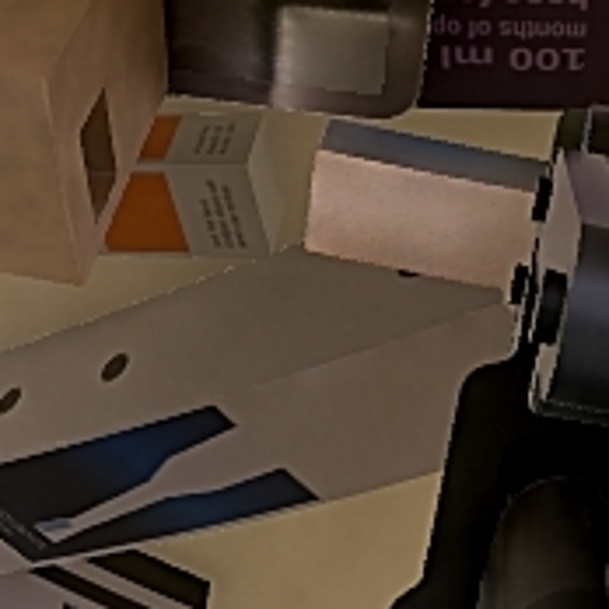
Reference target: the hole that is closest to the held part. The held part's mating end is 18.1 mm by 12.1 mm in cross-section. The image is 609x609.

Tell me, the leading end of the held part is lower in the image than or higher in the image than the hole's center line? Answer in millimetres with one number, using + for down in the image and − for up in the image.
-0.1
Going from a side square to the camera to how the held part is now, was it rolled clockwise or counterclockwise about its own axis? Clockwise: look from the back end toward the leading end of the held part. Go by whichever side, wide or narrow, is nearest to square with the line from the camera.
counterclockwise
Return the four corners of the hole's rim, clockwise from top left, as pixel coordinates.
x=104, y=84, x=117, y=176, x=95, y=227, x=79, y=133
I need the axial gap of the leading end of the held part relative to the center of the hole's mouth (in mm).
35.6 mm
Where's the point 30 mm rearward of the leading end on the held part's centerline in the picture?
x=507, y=221
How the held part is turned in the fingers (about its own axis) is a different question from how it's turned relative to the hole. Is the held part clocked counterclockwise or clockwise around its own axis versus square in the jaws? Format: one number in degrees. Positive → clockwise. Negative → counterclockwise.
+9.6
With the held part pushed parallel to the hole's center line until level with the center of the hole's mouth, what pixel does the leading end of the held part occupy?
x=98, y=156
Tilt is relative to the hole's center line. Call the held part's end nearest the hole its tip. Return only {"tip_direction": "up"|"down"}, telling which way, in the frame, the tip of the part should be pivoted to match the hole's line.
{"tip_direction": "down"}
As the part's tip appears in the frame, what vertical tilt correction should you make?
Tip tilted down
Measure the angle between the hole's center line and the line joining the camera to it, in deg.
71.8 degrees
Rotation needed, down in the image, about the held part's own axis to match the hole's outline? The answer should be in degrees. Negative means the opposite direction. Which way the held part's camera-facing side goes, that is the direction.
+12.4
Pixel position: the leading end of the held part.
x=316, y=182
